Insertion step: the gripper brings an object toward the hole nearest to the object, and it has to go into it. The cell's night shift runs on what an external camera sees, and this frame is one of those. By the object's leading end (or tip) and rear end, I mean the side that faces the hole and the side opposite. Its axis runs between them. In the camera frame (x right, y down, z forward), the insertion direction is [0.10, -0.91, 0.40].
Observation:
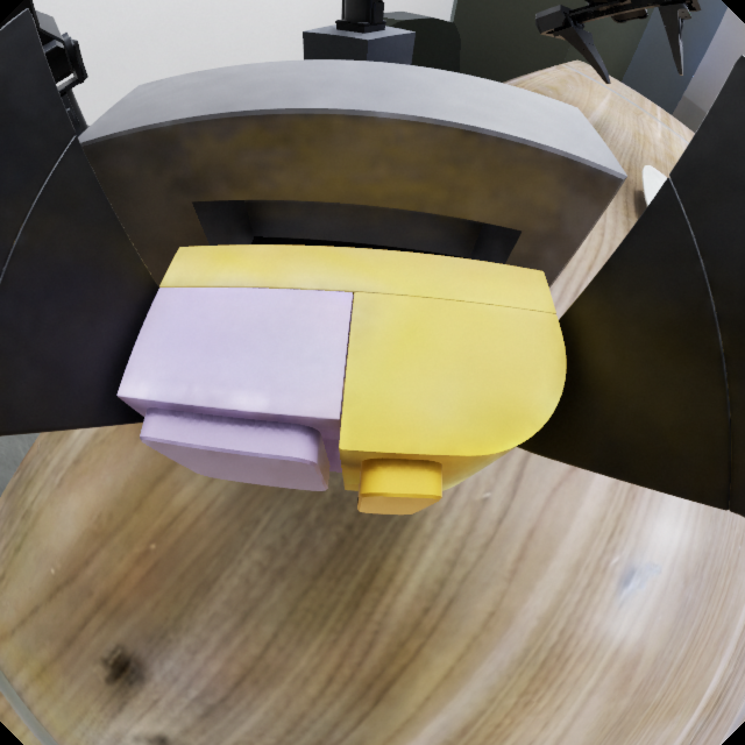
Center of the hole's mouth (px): (350, 262)
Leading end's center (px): (357, 307)
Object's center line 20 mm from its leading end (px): (348, 402)
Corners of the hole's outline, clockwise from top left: (191, 201), (522, 231), (473, 320), (231, 294)
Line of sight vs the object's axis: 52°
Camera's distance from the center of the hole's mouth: 7.7 cm
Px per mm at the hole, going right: 4.6
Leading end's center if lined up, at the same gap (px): (342, 308)
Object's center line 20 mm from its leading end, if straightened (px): (343, 405)
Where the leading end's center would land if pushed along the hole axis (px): (364, 260)

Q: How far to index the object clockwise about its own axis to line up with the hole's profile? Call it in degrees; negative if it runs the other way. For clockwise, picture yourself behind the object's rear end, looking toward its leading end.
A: 0

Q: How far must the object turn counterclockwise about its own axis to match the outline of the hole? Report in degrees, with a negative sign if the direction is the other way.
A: 0

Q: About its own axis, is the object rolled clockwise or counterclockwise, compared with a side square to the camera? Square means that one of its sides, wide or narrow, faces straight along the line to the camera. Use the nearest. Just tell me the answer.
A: Counterclockwise

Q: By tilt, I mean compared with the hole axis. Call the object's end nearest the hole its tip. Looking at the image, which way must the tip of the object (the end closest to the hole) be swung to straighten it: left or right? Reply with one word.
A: right

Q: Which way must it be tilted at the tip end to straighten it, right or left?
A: right

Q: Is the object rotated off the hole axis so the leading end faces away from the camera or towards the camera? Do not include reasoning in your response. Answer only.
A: Away

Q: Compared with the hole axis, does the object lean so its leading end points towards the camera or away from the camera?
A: Away

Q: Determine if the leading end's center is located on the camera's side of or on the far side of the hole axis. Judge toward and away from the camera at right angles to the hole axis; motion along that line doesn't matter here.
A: Camera's side
